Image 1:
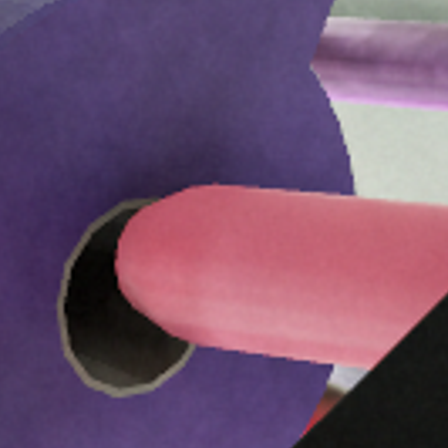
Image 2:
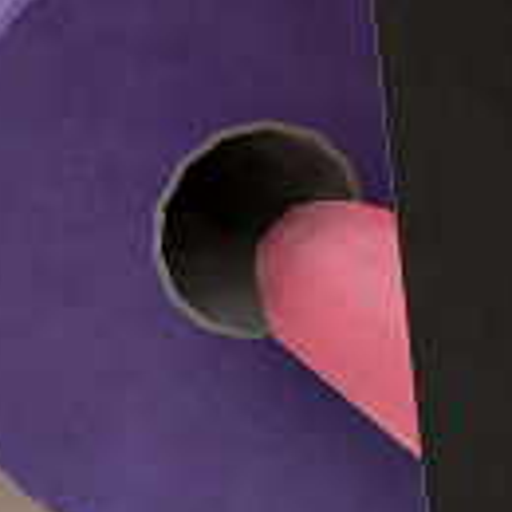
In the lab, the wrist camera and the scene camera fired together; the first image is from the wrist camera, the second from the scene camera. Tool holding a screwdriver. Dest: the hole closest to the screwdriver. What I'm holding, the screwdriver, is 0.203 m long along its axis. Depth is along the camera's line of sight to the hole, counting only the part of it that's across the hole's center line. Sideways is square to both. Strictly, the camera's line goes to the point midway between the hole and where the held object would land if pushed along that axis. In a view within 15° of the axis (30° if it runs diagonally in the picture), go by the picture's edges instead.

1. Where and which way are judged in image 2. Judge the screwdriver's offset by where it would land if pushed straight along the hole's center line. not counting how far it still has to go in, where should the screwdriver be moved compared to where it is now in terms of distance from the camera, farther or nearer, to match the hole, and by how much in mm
nearer, 2.9 mm

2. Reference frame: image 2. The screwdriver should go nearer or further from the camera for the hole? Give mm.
Nearer, 2.9 mm.

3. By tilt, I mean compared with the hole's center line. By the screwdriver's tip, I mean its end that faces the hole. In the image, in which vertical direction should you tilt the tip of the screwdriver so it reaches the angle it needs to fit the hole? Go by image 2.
Down

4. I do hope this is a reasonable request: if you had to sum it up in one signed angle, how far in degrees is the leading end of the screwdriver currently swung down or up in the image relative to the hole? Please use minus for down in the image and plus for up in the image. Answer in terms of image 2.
+5.5°

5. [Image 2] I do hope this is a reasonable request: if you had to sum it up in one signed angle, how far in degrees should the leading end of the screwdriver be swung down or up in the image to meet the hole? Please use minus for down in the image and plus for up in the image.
-5.5°

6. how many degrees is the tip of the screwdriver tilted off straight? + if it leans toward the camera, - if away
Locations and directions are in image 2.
+6.4°

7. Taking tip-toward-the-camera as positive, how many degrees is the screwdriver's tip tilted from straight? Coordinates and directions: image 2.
6.4 degrees

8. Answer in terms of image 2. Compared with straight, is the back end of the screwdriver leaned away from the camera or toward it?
Away from the camera
